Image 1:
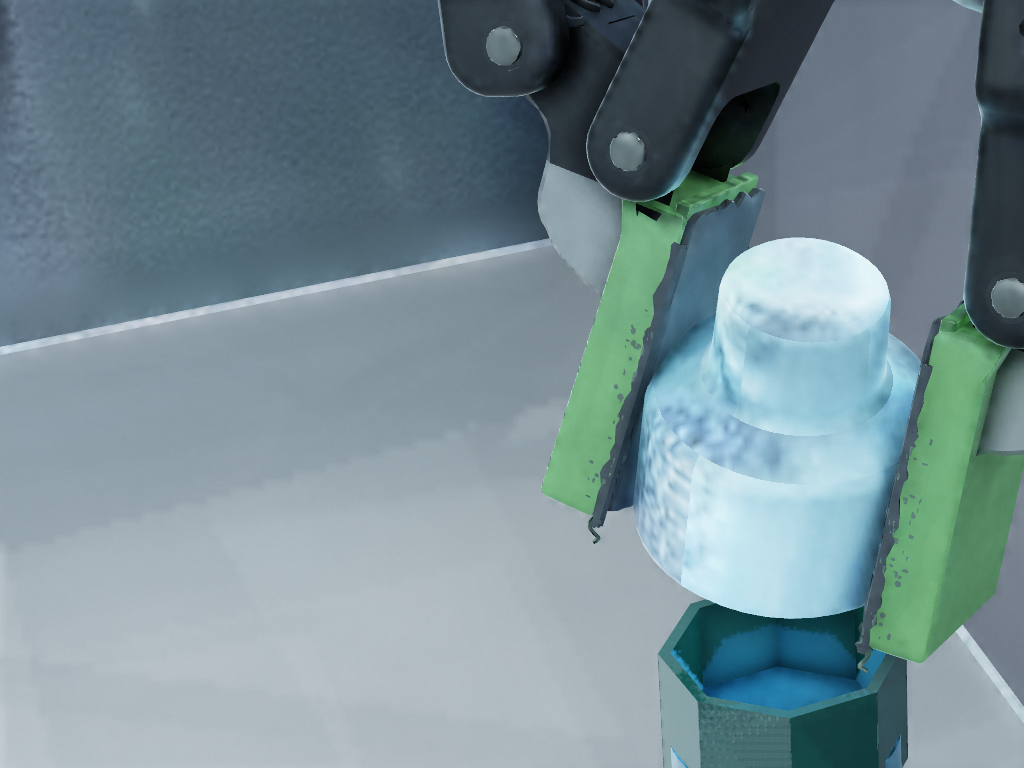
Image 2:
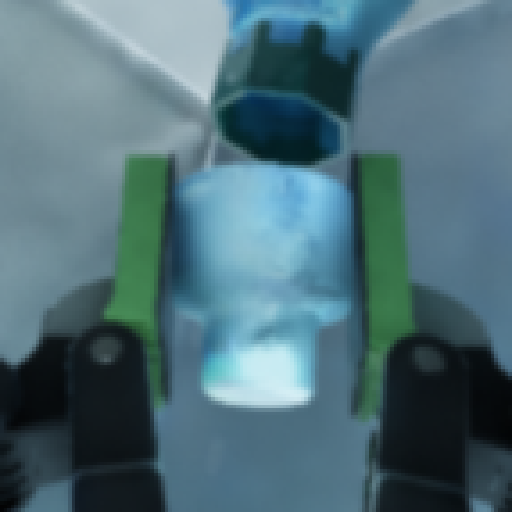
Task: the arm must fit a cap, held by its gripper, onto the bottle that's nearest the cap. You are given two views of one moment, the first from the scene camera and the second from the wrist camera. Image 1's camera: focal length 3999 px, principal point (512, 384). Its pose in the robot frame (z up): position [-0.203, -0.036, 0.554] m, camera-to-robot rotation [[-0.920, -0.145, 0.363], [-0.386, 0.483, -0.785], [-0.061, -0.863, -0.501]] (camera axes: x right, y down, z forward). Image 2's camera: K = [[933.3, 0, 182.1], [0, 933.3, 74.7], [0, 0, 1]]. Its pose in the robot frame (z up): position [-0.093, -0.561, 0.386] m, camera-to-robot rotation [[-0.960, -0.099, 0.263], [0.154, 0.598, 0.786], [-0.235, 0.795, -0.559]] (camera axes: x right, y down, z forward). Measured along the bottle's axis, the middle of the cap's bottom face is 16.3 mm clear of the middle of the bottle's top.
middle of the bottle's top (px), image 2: (279, 131)
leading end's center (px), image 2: (262, 198)
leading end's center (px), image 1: (780, 523)
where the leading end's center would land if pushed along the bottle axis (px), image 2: (277, 126)
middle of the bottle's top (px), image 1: (781, 647)
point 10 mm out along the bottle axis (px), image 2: (269, 174)
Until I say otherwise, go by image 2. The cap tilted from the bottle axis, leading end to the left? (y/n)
yes
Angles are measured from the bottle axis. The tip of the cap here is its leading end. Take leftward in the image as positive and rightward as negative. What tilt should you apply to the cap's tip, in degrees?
-10°
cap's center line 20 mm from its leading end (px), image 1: (794, 392)
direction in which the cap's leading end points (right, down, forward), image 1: [-0.04, 0.77, 0.64]
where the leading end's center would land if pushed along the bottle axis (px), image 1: (784, 639)
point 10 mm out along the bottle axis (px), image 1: (779, 576)
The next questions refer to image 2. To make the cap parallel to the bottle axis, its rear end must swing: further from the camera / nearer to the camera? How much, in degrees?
5° nearer
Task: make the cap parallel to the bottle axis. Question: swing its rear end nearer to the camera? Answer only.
yes
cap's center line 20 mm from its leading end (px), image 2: (259, 304)
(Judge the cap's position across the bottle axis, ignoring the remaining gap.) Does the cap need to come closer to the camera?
No.
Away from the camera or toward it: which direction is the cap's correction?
Away from the camera.
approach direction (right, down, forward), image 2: [0.24, -0.80, 0.56]
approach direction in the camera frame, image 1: [0.06, 0.86, 0.50]
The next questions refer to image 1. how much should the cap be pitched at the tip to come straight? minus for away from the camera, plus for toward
+10°
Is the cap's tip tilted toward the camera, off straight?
No.
